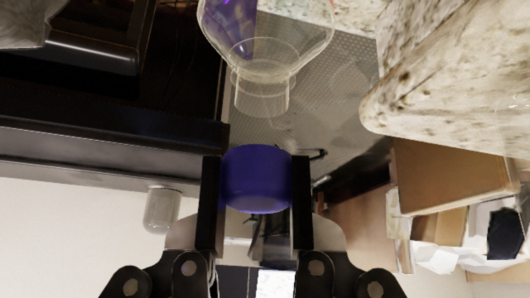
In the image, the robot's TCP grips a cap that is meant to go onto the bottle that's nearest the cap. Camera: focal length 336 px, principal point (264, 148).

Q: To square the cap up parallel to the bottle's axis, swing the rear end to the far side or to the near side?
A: Far side

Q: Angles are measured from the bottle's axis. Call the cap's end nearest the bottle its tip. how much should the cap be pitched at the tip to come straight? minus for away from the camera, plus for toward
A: +7°

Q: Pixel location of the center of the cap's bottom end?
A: (258, 160)

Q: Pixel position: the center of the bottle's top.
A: (261, 105)

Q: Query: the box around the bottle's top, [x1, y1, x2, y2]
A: [234, 91, 288, 118]

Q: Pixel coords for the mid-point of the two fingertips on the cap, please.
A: (257, 163)

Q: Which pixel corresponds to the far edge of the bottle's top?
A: (260, 118)

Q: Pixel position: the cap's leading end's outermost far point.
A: (257, 175)

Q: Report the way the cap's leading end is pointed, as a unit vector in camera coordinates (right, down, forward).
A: [0.04, -0.88, 0.48]

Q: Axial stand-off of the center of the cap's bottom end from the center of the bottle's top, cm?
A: 2.83 cm

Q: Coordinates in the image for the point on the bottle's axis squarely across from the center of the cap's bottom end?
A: (258, 162)

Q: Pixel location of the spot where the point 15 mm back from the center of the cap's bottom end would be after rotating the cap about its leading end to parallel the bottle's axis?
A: (256, 194)

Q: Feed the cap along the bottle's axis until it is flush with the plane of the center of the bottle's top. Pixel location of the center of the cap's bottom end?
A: (262, 103)
